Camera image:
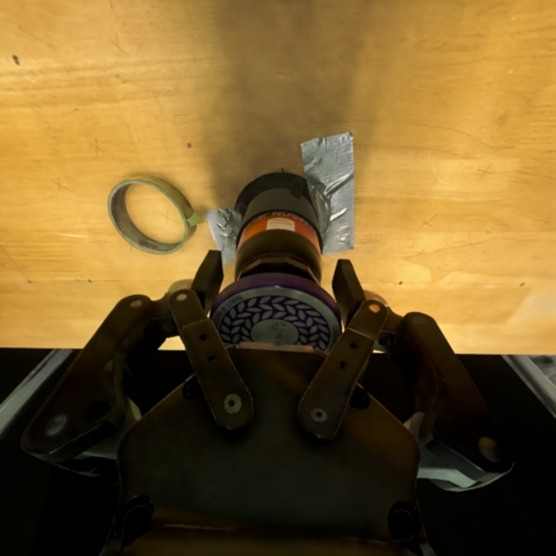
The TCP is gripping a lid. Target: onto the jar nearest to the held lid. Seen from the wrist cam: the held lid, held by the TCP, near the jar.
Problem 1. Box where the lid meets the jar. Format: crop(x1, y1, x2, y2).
crop(180, 210, 400, 430)
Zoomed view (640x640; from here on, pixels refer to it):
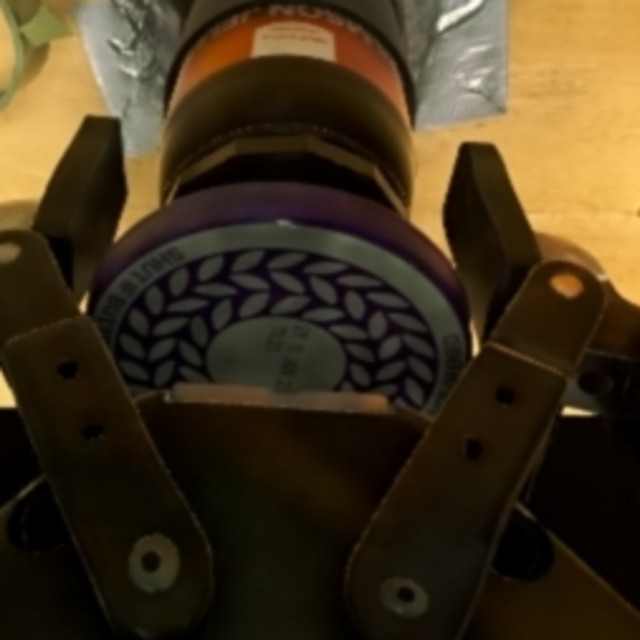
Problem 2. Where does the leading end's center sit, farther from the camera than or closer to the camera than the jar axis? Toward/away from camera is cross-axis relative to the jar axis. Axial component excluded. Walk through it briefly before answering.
Leading end at (277, 336), jar at (282, 259)
Gap along the axis ≈ 37.2 mm
Pushed straight on, it lands at (283, 211)
Its miss has a component of 48.2 px closer to the camera
Scale that way ≈ 3.43 px/mm
Offset = 48.2 / 3.43 = 14.1 mm
So: Closer
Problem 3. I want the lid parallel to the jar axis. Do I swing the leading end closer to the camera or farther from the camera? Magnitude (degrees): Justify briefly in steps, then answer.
If it were straight, the lid would be seen about 47° from end-on
It's seen about 47° from end-on
Its rear end leans 47 - 47 = 0°
So: 0°
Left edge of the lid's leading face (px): (88, 327)
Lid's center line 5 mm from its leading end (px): (276, 358)
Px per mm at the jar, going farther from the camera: 3.3
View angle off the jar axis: 41°
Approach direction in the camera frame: [0.03, -0.58, 0.81]
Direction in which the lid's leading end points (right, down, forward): [0.03, -0.58, 0.82]
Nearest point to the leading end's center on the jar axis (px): (277, 388)
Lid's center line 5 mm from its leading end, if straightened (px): (276, 358)
